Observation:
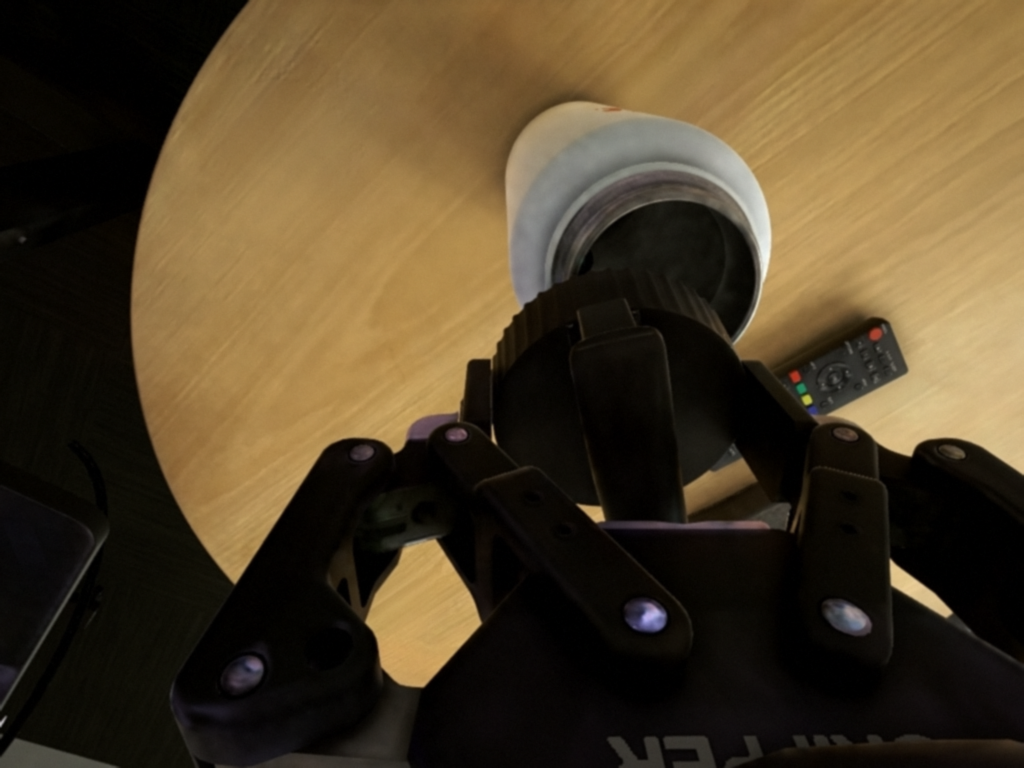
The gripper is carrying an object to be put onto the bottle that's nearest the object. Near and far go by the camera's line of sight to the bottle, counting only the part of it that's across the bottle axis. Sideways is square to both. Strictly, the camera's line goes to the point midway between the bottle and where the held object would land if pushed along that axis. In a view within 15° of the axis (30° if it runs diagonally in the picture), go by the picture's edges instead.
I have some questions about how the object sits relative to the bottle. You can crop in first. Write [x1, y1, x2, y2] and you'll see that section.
[390, 190, 880, 680]
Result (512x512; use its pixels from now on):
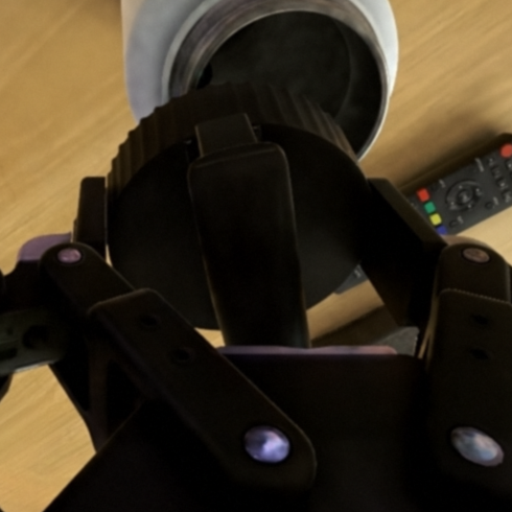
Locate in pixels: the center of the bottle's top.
(287, 108)
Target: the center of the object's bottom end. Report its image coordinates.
(227, 192)
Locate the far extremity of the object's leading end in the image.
(276, 269)
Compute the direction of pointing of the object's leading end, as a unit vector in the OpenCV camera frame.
[-0.02, -0.59, 0.80]
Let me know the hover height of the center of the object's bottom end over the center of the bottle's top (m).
0.010 m
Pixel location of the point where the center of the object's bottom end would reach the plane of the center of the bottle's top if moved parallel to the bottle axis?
(221, 177)
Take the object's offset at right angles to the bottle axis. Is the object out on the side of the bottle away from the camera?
Yes
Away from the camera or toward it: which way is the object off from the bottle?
away
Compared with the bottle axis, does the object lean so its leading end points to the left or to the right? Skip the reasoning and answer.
right
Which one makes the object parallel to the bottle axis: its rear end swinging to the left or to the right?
right
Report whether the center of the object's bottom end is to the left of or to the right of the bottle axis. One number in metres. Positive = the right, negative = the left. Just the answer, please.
-0.026
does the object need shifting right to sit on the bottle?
yes
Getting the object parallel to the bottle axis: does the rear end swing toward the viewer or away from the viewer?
toward
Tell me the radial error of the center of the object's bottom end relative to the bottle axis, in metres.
0.027 m
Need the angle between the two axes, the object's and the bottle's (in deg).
9 deg
